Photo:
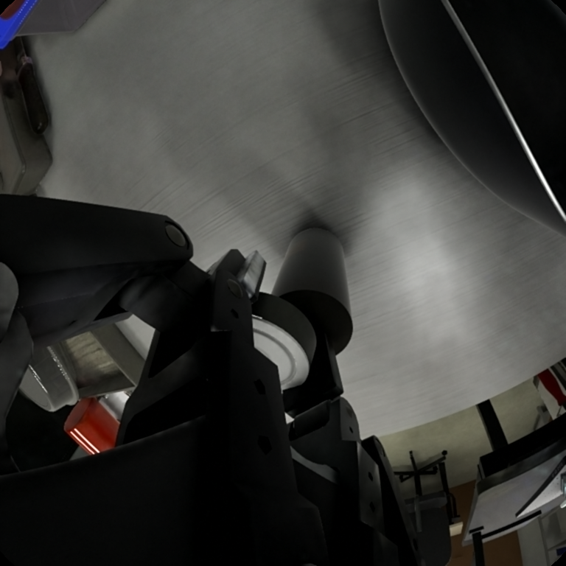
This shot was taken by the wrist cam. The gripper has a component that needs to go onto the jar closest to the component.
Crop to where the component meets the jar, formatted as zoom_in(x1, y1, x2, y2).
zoom_in(150, 190, 390, 430)
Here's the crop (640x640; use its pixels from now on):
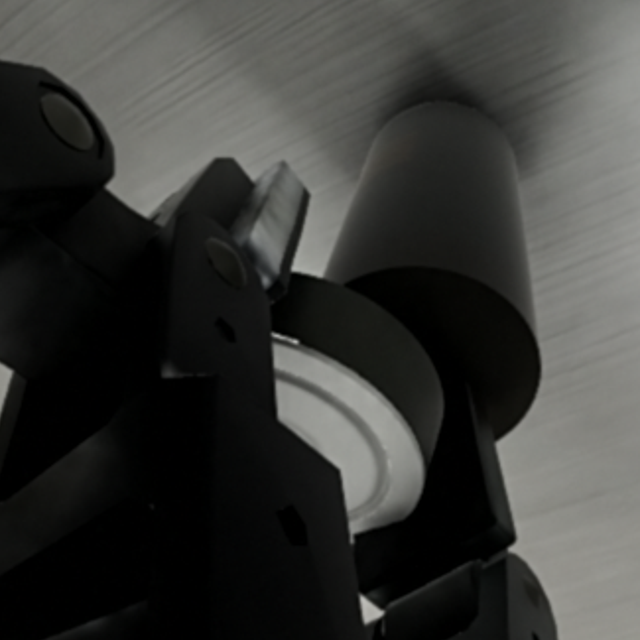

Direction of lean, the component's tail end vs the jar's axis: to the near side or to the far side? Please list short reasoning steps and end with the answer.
If it were straight, the component would be seen about 41° from end-on
It's seen about 49° from end-on
Its tail end leans 49 - 41 = 8° to the far side, so its leading end points to the near side
Answer: Far side

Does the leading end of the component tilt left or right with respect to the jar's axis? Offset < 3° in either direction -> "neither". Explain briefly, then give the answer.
Leading end at [303, 385]
10 mm back along its center line: [279, 436]
If it were straight, that would be at [287, 431]
The difference has a component of 7.7 px left
At about 7.5 px/mm, that's 7.7 / 7.5 = 1.0 mm
Its tail end leans asin(1.0 / 10) = 6° that way, so its leading end points right
Answer: Right

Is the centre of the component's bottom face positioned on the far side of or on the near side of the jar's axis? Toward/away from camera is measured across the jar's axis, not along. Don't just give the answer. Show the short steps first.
Leading end at [303, 385], jar at [417, 374]
Gap along the axis ≈ 15.0 mm
Pushed straight on, it lands at [322, 328]
Its miss has a component of 24.3 px to the near side
Scale that way ≈ 4.96 px/mm
Offset = 24.3 / 4.96 = 4.9 mm
Answer: Near side

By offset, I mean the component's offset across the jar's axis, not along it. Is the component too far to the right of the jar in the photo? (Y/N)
N
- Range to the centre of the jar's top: 11.8 cm
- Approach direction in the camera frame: [0.15, -0.46, 0.87]
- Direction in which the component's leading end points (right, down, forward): [0.27, -0.55, 0.79]
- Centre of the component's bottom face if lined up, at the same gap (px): [408, 435]
